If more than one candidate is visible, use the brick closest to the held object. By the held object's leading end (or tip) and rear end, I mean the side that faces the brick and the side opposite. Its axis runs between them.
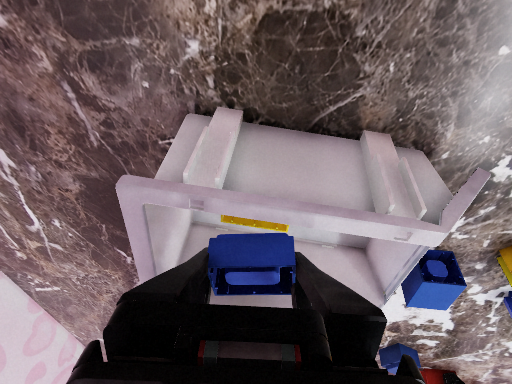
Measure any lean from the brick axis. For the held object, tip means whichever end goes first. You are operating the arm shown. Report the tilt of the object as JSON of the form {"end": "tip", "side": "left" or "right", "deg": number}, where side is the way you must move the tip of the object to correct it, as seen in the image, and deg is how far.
{"end": "tip", "side": "right", "deg": 5}
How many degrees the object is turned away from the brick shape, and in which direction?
10° counterclockwise
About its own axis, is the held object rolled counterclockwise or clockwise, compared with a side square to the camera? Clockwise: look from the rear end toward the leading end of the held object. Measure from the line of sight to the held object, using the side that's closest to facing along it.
counterclockwise
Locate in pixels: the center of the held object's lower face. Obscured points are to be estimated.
[253, 246]
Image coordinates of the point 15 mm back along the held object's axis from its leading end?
[252, 267]
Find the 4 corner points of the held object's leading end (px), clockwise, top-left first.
[215, 233], [288, 232], [288, 258], [222, 259]
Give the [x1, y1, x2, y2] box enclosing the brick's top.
[220, 189, 296, 233]
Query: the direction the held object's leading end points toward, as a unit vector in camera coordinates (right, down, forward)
[0.03, -0.70, 0.71]
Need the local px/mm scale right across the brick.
1.5
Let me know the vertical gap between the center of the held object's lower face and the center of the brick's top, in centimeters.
2.71
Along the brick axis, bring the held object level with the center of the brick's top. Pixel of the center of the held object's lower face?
[258, 214]
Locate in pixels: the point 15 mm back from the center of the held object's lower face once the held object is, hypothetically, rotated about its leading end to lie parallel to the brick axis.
[250, 267]
